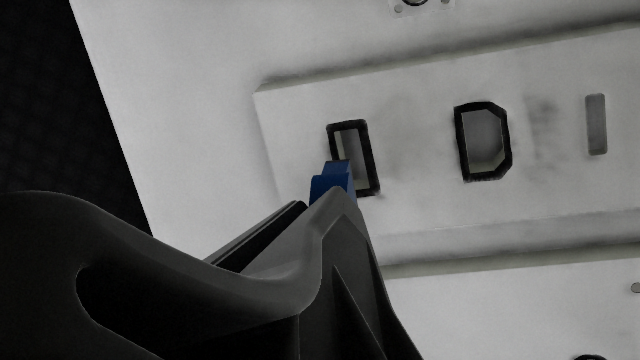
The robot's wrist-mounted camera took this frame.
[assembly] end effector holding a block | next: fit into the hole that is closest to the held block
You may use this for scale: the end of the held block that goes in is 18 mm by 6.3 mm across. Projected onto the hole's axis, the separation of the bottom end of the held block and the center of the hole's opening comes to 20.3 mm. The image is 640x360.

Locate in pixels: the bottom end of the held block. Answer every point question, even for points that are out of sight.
(343, 190)

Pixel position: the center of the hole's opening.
(351, 160)

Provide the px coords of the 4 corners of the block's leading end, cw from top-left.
(325, 161), (349, 158), (360, 219), (337, 220)

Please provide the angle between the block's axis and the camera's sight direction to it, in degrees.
30°

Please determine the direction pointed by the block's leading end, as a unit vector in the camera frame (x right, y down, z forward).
[0.16, -0.47, 0.87]

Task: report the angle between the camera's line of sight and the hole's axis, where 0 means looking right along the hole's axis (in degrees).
24°

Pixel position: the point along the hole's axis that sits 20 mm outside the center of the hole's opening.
(341, 190)

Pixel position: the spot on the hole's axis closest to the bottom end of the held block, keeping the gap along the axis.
(341, 191)

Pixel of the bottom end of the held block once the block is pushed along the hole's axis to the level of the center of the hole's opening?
(353, 160)

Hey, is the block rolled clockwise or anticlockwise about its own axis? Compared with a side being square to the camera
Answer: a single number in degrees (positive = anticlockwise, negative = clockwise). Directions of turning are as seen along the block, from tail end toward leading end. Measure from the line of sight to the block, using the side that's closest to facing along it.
23

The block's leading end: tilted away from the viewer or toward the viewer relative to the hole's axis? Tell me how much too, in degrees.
Toward, 3°

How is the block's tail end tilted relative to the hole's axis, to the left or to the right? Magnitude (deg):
Right, 2°
